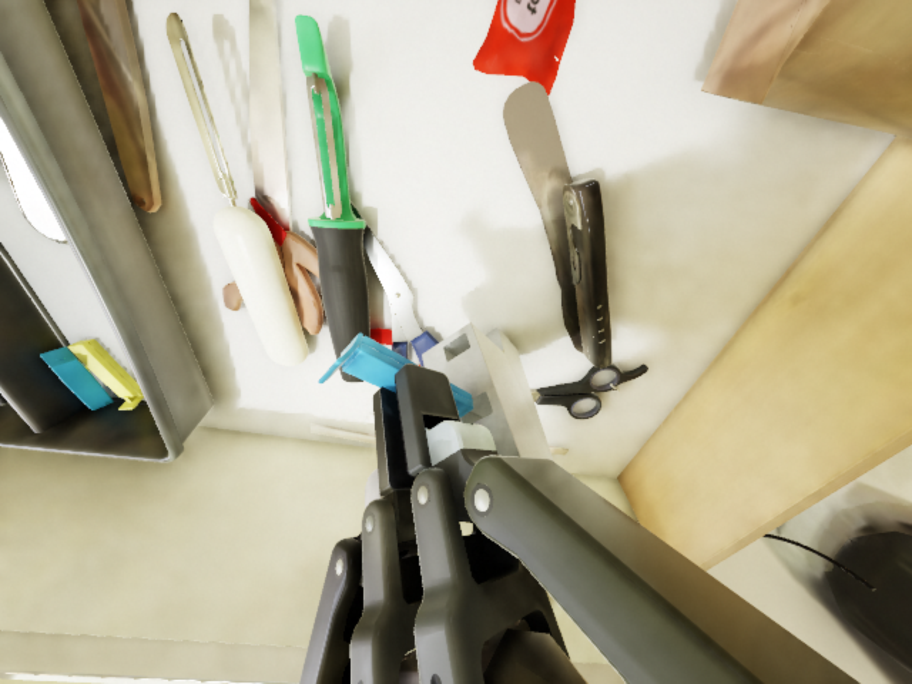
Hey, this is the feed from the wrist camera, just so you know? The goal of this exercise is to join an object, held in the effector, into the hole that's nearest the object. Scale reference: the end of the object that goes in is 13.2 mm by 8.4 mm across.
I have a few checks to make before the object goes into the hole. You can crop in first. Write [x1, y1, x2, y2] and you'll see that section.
[360, 340, 520, 500]
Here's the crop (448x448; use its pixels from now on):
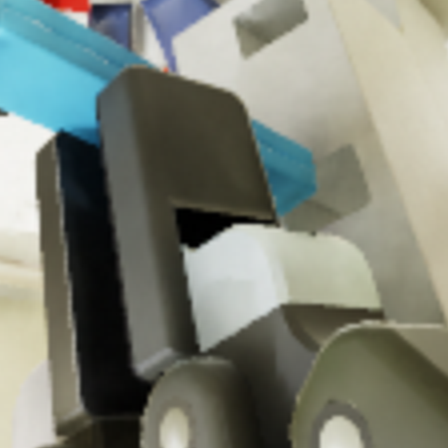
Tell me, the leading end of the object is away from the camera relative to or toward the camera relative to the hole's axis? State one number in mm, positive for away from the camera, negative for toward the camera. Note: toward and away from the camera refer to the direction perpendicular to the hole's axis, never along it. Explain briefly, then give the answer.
Leading end at [288, 190], hole at [321, 192]
Gap along the axis ≈ 2.3 mm
Pushed straight in, it lands at [296, 194]
Its miss has a component of 22.3 px away from the camera
Scale that way ≈ 5.09 px/mm
Offset = 22.3 / 5.09 = 4.4 mm
Answer: +4.4
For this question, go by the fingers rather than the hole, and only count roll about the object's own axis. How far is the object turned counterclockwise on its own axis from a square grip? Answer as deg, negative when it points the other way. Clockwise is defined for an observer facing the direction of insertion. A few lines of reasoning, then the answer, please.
Across its leading end, its midline runs from [260, 210] to [317, 170]
Square in the fingers, that would run from [260, 210] to [317, 170]
So it's rolled about 0°
Answer: 0
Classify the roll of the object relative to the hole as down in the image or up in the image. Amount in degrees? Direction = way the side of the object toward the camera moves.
Down, 1 deg
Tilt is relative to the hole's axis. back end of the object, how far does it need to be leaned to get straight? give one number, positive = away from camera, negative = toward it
-15°
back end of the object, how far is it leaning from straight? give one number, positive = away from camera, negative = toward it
+15°
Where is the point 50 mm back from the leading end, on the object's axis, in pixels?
[10, 53]
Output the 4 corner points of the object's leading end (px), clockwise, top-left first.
[258, 189], [313, 150], [320, 192], [262, 232]
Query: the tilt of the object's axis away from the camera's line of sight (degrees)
52 deg
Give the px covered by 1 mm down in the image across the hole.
6.4
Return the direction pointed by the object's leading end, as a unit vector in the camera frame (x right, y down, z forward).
[0.73, 0.48, 0.49]
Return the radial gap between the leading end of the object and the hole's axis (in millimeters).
4.9 mm
